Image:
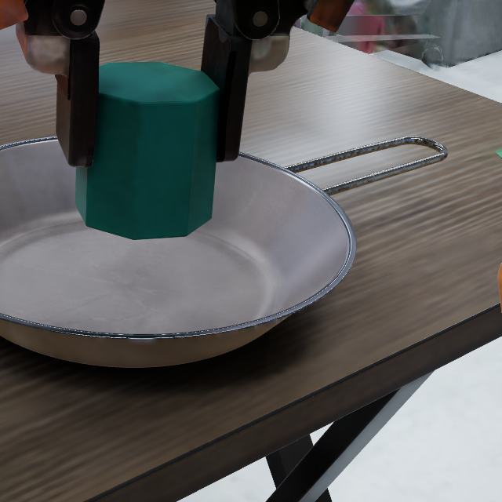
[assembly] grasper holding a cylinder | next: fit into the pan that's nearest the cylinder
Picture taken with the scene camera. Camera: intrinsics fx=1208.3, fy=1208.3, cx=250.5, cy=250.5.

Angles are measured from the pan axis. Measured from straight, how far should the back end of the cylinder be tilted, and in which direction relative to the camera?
2°, toward the camera
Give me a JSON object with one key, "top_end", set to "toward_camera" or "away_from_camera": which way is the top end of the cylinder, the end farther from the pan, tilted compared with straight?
{"top_end": "away_from_camera"}
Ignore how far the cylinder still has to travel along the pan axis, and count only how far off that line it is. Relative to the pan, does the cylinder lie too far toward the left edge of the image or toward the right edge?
It lies too far toward the right edge.
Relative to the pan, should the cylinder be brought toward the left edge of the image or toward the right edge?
It should be brought toward the left edge.
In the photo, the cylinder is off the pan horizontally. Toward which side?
The right side
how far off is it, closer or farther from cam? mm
closer, 7.9 mm
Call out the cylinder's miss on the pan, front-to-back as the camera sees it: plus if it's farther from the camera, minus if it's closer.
-7.9 mm
